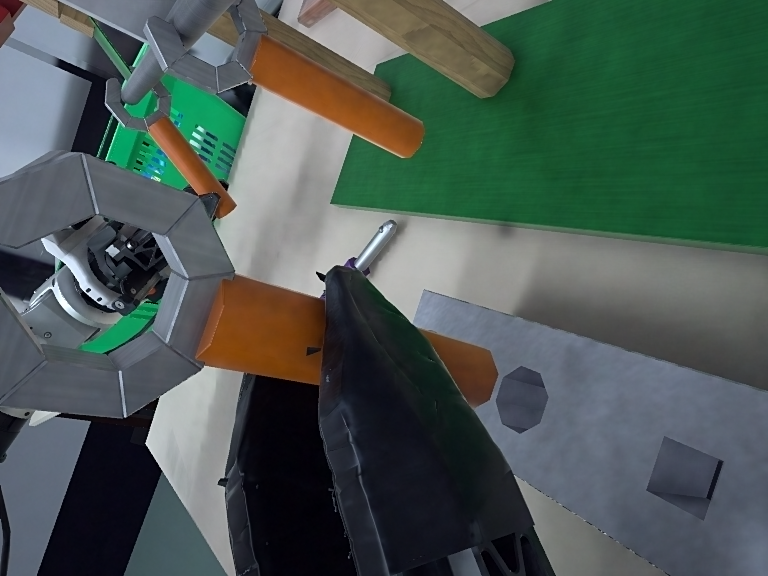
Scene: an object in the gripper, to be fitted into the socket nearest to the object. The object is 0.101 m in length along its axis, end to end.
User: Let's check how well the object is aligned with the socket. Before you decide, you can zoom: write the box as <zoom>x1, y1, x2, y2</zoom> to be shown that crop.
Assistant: <zoom>410, 240, 660, 490</zoom>
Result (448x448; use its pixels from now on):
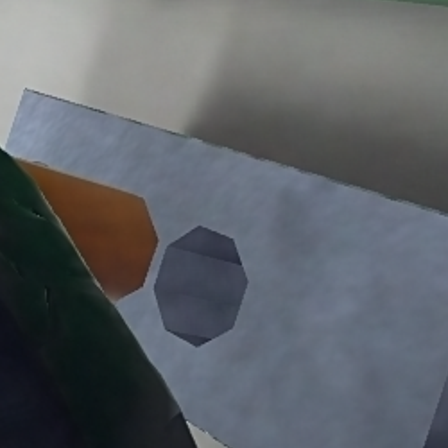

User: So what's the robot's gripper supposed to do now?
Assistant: Tilt the object's back end 8° away from the camera, pivoting on its leading end. Shift the object 3 mm down in the image and 10 mm away from the camera. Then push it straight in.

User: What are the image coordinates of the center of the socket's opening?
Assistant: [198, 285]

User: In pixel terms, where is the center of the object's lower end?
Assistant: [109, 244]

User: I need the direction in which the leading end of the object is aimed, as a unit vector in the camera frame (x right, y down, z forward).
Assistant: [0.73, 0.25, 0.64]

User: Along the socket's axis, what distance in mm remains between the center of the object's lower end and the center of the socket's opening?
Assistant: 30 mm

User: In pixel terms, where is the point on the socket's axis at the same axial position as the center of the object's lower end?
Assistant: [58, 252]

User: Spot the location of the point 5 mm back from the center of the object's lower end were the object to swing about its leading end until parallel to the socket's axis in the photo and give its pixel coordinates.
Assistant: [82, 238]

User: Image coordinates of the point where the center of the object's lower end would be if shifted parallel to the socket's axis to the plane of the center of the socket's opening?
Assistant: [251, 280]
